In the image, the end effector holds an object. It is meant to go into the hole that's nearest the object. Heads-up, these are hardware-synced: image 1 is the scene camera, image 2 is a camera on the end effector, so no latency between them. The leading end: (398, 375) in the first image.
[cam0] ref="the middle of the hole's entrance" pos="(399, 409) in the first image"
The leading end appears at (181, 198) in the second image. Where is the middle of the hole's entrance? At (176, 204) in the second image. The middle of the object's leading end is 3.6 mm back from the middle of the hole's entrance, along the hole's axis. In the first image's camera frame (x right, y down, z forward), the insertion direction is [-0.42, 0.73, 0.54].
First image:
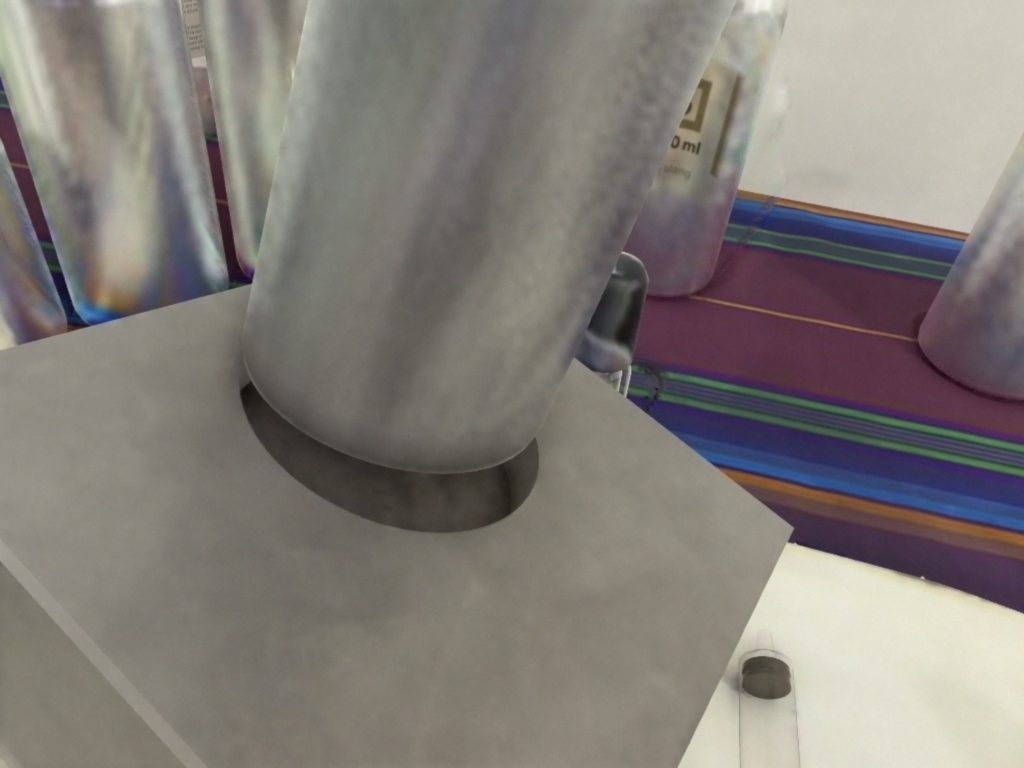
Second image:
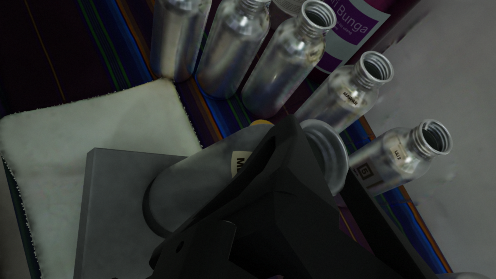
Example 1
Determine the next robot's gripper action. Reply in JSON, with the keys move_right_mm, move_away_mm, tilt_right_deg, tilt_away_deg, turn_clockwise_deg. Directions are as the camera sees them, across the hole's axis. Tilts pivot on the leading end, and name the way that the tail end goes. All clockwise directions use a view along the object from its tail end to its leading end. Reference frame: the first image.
{"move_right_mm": 2.6, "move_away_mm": -3.7, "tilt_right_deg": 6, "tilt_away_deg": -3, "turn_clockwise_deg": 0}
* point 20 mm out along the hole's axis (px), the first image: (442, 319)
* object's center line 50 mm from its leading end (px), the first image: (488, 93)
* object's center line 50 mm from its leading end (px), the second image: (211, 189)
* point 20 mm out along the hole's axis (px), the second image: (187, 204)
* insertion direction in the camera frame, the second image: [-0.55, 0.15, 0.82]
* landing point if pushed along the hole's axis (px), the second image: (179, 199)
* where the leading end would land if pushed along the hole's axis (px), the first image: (391, 391)
